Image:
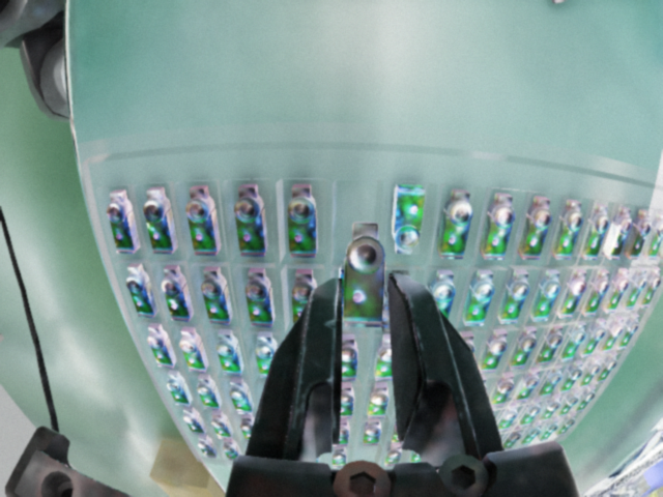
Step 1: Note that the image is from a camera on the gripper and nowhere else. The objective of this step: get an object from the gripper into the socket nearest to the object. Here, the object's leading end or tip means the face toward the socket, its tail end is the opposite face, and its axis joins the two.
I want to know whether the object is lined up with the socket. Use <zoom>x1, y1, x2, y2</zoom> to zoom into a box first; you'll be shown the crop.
<zoom>270, 150, 500, 380</zoom>
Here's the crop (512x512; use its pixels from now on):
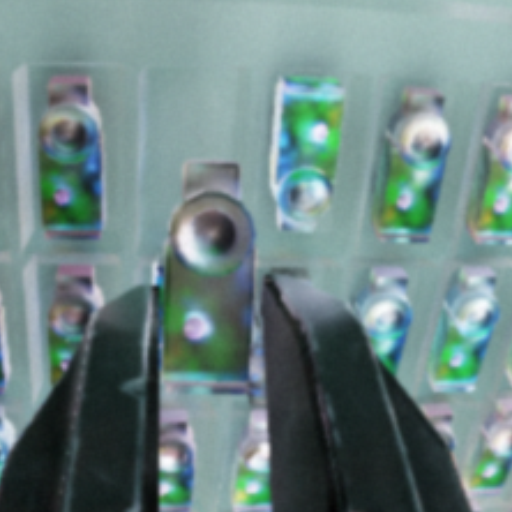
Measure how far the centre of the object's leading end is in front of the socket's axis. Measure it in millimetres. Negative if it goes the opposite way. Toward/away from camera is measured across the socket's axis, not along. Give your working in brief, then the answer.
Leading end at [207, 271], socket at [191, 167]
Gap along the axis ≈ 39.9 mm
Pushed straight in, it lands at [190, 166]
Its miss has a component of 0.9 px toward the viewer
Scale that way ≈ 4.65 px/mm
Offset = 0.9 / 4.65 = 0.2 mm
Answer: 0.2
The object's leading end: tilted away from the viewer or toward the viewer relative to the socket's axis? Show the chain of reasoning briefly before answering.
If it were straight, the object would be seen about 32° from end-on
It's seen about 11° from end-on
Its tail end leans 32 - 11 = 21° toward the viewer, so its leading end points away from the viewer
Answer: away
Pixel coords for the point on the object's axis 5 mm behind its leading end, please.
[209, 277]
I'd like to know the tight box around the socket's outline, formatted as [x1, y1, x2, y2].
[134, 65, 253, 257]
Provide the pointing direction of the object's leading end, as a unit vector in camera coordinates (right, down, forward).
[0.04, -0.11, 0.99]
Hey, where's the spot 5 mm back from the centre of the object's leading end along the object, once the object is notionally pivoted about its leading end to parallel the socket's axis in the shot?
[210, 289]
